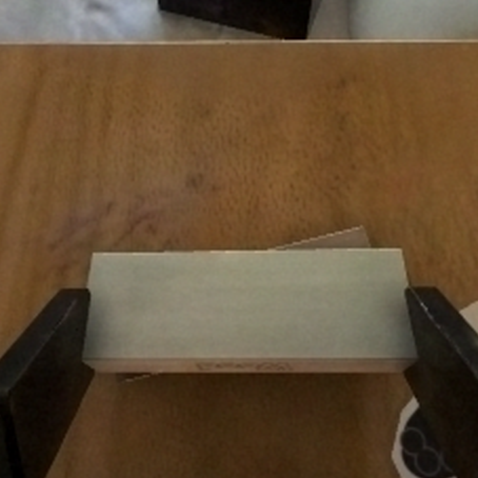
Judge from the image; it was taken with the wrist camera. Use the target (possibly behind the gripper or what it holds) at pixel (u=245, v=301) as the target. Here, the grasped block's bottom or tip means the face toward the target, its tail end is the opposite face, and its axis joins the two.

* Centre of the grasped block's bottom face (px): (246, 319)
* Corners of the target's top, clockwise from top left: (102, 290), (364, 224), (395, 312), (115, 384)
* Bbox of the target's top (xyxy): [102, 224, 395, 384]
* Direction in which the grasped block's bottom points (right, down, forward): [0.07, 0.52, 0.85]
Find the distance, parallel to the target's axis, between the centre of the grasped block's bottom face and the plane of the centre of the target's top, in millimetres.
Hard to tell from nearly end-on: probably 1 to 15 mm. A look from the side would settle it.
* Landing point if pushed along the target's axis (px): (246, 321)
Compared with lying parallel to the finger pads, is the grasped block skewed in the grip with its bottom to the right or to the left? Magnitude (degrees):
1° right
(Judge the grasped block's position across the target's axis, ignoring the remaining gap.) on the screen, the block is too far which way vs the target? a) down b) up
a
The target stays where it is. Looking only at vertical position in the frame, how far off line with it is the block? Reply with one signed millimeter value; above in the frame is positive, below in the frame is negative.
-5.3 mm
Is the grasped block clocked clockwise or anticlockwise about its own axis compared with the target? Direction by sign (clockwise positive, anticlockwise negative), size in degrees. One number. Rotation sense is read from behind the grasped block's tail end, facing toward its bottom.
14
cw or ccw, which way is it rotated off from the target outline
cw
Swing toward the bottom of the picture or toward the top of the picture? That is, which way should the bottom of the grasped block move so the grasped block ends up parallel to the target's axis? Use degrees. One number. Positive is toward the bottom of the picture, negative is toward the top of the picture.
-12
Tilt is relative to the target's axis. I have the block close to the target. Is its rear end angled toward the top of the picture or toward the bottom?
Top
